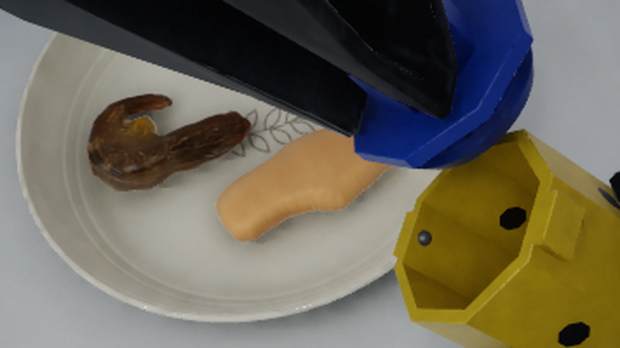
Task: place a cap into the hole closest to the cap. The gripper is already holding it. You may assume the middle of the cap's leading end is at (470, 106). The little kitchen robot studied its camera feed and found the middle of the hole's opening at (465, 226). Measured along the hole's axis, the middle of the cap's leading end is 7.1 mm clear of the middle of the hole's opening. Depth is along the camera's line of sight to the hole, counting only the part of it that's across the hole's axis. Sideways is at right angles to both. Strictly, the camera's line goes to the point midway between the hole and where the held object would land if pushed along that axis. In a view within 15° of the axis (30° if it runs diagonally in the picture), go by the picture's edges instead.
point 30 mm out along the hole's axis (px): (360, 166)
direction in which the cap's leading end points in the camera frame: [0.69, 0.48, 0.55]
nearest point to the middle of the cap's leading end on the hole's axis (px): (442, 213)
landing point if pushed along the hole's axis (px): (491, 121)
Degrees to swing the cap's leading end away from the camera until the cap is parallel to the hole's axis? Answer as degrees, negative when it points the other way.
-4
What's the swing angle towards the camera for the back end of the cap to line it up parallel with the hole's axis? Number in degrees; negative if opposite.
-4
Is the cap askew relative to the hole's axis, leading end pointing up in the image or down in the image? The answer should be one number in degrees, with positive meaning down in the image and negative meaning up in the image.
+8
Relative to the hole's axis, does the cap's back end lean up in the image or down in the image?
up
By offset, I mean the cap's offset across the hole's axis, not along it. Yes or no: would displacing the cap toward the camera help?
Yes
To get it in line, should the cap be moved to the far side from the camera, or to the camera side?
To the camera side, 14 mm.
